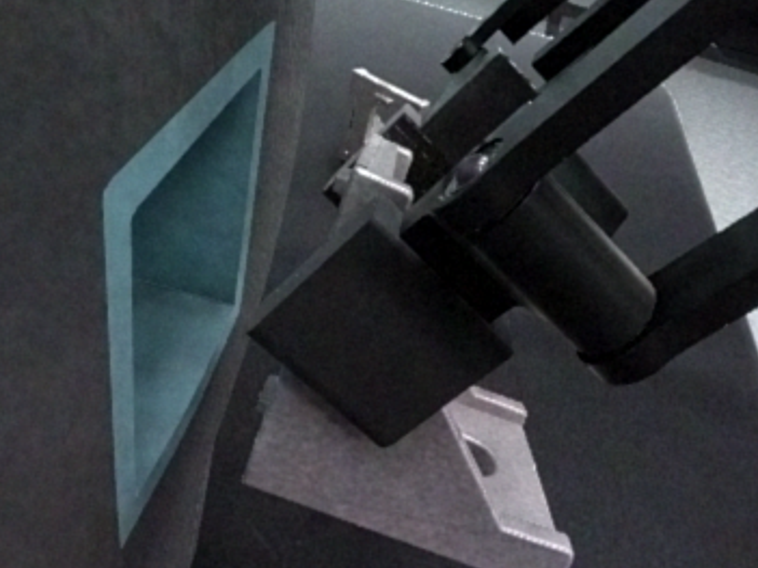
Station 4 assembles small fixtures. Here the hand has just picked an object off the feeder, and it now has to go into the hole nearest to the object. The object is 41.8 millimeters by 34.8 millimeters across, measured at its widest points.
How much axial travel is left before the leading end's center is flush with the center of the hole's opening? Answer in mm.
11 mm
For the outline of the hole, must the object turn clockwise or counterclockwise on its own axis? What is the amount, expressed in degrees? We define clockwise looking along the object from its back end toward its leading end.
20° counterclockwise
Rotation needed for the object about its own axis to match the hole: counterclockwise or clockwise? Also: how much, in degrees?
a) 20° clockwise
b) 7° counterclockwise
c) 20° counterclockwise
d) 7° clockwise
c
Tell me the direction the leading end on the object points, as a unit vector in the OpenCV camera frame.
[-0.94, -0.35, -0.05]
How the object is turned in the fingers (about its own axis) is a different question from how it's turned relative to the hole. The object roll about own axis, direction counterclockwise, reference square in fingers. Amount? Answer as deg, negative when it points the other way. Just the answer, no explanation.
-9
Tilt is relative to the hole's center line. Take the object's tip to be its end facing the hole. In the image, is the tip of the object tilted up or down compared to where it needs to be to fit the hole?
up
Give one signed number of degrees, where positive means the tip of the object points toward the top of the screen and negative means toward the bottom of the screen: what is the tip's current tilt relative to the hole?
5
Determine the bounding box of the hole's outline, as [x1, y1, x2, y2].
[130, 63, 262, 510]
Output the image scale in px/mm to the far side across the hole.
2.0
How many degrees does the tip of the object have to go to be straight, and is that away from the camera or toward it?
3°, away from the camera
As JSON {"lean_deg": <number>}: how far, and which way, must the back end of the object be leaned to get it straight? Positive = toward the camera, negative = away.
{"lean_deg": 3}
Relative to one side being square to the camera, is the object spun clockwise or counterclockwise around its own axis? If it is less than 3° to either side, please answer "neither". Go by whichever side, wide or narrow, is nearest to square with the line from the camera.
Counterclockwise
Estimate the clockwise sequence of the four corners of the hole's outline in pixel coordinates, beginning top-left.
x=262, y=63, x=234, y=314, x=135, y=510, x=130, y=213
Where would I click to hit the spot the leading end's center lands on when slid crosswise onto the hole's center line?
x=287, y=304
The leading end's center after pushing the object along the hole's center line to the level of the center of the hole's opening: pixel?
x=217, y=269
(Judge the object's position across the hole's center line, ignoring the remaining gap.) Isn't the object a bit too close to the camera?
No
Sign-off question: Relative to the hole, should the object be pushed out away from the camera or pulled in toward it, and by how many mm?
In toward the camera, 7 mm
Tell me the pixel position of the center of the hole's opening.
x=200, y=281
